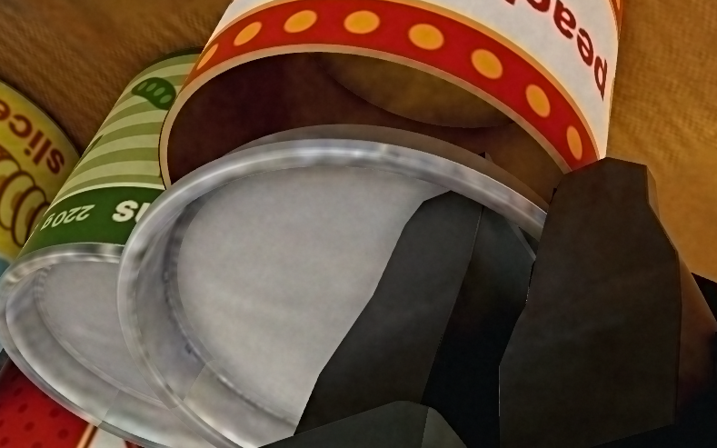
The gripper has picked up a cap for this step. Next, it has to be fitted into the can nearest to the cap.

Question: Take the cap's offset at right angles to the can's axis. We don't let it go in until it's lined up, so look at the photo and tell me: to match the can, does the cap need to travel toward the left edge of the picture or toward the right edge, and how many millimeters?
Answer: Toward the left edge, 4.5 mm

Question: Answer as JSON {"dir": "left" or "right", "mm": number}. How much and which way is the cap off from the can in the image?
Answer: {"dir": "right", "mm": 4.5}

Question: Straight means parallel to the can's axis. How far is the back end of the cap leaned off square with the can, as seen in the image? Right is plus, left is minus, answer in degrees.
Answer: 3°

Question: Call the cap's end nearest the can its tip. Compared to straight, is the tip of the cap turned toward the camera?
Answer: No

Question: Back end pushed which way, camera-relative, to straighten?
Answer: Away from the camera.

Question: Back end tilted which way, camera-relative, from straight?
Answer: Toward the camera.
